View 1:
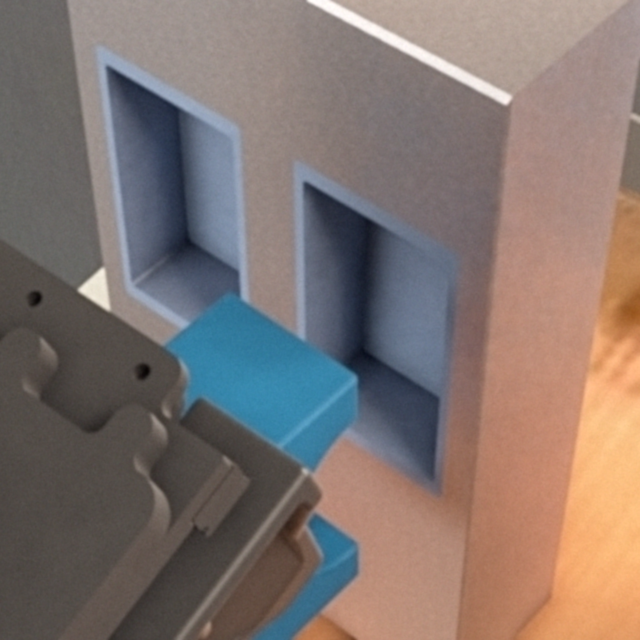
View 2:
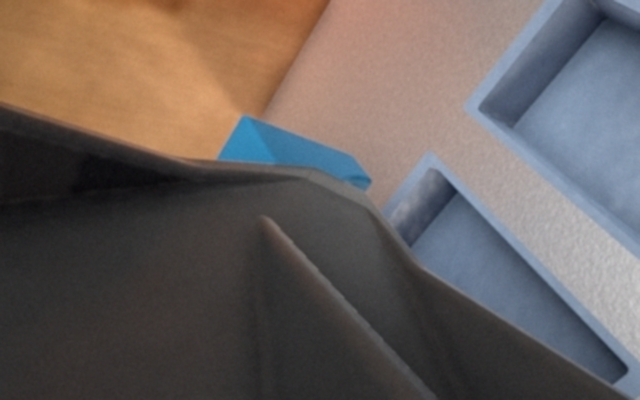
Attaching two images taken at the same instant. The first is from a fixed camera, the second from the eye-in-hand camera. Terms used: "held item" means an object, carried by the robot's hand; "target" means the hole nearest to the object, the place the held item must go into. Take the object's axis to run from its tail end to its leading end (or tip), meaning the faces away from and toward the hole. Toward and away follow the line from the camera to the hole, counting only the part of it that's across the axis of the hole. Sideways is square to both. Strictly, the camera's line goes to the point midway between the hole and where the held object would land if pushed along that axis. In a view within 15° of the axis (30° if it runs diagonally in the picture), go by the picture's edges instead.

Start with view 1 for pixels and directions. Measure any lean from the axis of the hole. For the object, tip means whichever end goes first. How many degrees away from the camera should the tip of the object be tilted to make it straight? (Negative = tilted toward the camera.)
2°
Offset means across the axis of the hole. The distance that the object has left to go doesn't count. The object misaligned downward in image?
Yes
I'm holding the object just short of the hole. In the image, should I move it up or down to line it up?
up
